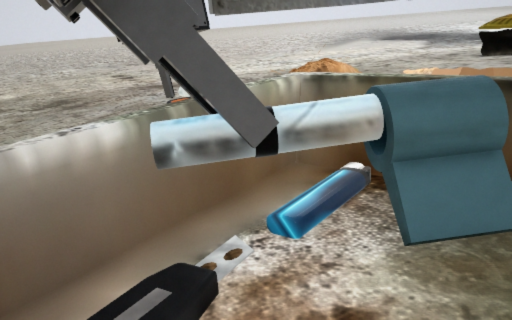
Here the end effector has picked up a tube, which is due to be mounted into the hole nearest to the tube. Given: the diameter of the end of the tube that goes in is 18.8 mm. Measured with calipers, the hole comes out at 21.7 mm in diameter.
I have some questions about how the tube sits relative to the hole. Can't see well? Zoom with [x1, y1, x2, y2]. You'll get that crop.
[180, 0, 450, 270]
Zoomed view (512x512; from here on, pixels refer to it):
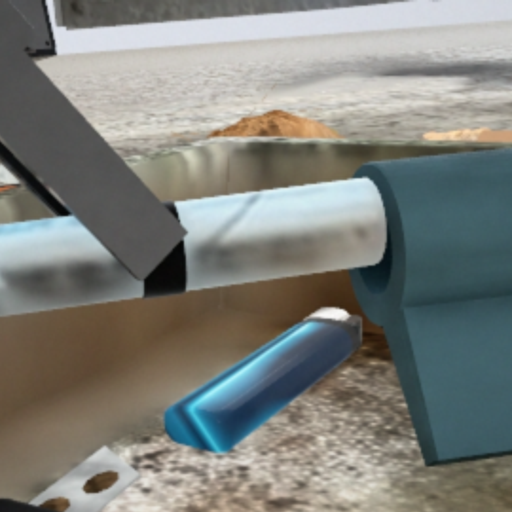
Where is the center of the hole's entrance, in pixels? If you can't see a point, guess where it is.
(372, 245)
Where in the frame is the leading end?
(370, 221)
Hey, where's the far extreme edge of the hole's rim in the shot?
(354, 246)
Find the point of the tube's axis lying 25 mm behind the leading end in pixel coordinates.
(257, 236)
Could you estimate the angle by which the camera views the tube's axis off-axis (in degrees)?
70
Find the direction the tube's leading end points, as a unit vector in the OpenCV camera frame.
[0.99, -0.14, 0.09]
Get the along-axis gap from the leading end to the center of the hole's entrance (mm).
0.9
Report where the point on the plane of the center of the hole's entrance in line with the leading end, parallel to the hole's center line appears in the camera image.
(374, 220)
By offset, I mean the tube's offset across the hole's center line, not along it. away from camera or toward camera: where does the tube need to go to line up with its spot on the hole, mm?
away from camera, 2.6 mm
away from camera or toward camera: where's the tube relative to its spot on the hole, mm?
toward camera, 2.6 mm
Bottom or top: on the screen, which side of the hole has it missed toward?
top
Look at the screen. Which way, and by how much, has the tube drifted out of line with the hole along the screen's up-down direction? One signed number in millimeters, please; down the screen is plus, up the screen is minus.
-5.3 mm
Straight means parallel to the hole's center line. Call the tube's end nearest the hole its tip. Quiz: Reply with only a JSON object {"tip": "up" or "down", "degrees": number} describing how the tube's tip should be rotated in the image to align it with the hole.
{"tip": "down", "degrees": 2}
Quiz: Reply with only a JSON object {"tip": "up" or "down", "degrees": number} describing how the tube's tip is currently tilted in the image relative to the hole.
{"tip": "up", "degrees": 2}
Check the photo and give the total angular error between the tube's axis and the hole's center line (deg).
2
